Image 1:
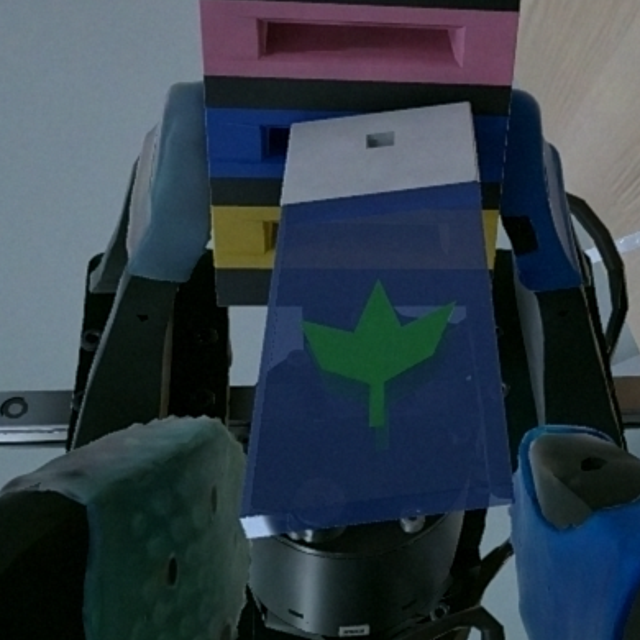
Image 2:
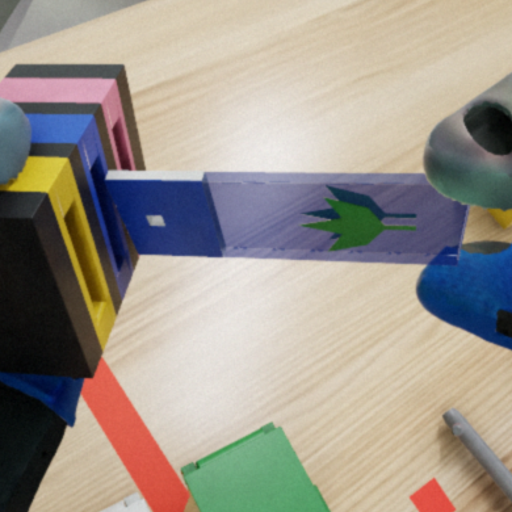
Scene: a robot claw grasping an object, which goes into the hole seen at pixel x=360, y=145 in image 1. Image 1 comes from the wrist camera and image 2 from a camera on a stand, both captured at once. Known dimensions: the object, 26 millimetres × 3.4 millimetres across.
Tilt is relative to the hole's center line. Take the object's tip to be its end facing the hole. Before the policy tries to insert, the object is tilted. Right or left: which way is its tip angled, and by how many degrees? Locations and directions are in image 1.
Right, 3.1 degrees
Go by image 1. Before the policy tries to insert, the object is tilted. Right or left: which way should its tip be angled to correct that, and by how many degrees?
Left, 3.1 degrees
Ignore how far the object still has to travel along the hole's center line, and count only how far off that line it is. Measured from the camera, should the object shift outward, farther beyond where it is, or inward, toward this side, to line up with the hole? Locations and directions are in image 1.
Outward
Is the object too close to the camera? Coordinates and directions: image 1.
Yes.
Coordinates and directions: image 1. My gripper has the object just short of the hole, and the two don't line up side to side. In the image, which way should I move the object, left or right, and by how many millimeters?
Left, 4 mm
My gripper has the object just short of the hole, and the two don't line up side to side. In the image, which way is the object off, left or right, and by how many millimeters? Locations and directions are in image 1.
Right, 4 mm
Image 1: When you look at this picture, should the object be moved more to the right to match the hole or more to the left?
left
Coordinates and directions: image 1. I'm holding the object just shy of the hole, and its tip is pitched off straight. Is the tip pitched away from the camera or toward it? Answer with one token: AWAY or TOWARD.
TOWARD
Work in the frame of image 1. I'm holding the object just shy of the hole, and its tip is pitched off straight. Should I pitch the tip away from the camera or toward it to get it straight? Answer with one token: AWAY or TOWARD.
AWAY
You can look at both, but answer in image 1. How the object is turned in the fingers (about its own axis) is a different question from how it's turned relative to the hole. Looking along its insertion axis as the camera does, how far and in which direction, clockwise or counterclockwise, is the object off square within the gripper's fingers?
It's 6.3° counterclockwise off square in the fingers.
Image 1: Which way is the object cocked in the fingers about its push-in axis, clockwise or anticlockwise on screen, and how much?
anticlockwise, 6.3°
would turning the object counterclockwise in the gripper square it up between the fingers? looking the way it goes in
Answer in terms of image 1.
no
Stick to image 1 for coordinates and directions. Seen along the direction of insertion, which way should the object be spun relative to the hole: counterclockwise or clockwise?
It should be spun clockwise.
